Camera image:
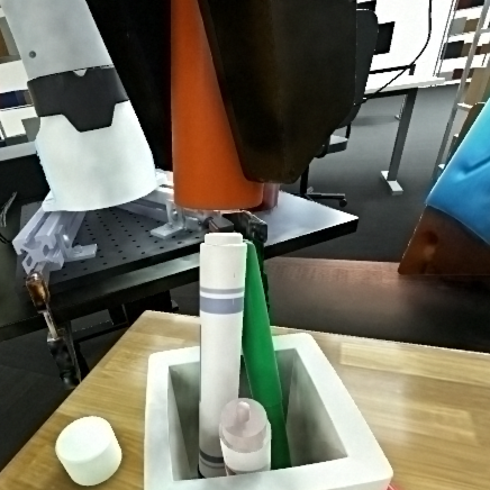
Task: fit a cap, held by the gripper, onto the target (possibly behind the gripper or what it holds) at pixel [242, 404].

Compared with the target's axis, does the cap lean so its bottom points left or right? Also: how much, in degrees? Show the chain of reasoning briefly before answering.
Bottom at (217, 202)
10 mm back along its center line: (219, 137)
If it were straight, that would be at (213, 138)
The difference has a component of 6.5 px right
At about 6.15 px/mm, that's 6.5 / 6.15 = 1.1 mm
Its back end leans asin(1.1 / 10) = 6° that way, so its bottom points left
So: Left, 6 deg
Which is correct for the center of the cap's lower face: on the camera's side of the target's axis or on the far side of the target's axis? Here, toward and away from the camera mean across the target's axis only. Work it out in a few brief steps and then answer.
Bottom at (217, 202), target at (242, 404)
Gap along the axis ≈ 46.5 mm
Pushed straight on, it lands at (229, 384)
Its miss has a component of 20.9 px away from the camera
Scale that way ≈ 2.81 px/mm
Offset = 20.9 / 2.81 = 7.4 mm
So: Far side
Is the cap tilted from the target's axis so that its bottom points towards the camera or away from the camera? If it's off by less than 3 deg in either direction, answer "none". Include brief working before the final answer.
Bottom at (217, 202)
10 mm back along its center line: (219, 137)
If it were straight, that would be at (213, 138)
The difference has a component of 1.0 px away from the camera
At about 0.88 px/mm, that's 1.0 / 0.88 = 1.1 mm
Its back end leans asin(1.1 / 10) = 6° that way, so its bottom points towards the camera
So: Towards
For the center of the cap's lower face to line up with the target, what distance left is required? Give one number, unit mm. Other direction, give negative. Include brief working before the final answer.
Bottom at (217, 202), target at (242, 404)
Gap along the axis ≈ 46.5 mm
Pushed straight on, it lands at (229, 384)
Its miss has a component of 12.3 px left
Scale that way ≈ 3.88 px/mm
Offset = 12.3 / 3.88 = 3.2 mm
So: -3.2
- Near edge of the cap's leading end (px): (217, 210)
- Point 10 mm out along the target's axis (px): (241, 375)
